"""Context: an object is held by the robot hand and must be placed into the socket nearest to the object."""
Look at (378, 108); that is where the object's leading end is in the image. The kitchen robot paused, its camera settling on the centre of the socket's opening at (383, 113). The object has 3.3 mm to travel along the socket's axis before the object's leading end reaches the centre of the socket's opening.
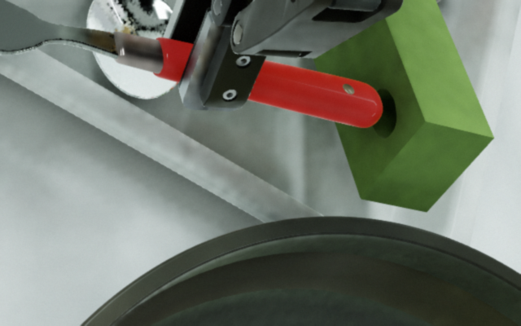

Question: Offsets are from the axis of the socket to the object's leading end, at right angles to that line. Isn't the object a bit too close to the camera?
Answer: Yes
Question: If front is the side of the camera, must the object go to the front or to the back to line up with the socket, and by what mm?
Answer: To the back, 1.5 mm.
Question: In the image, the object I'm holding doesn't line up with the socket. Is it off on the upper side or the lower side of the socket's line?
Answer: upper
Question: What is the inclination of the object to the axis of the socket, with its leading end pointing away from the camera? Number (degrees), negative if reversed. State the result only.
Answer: 0.2
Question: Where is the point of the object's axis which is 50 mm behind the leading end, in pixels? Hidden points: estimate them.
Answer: (256, 79)
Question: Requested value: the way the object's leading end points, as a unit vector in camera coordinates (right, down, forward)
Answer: [0.84, 0.17, 0.51]
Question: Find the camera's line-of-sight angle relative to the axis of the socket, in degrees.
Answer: 55.2 deg
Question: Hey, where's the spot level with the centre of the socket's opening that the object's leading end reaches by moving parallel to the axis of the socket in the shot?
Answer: (386, 110)
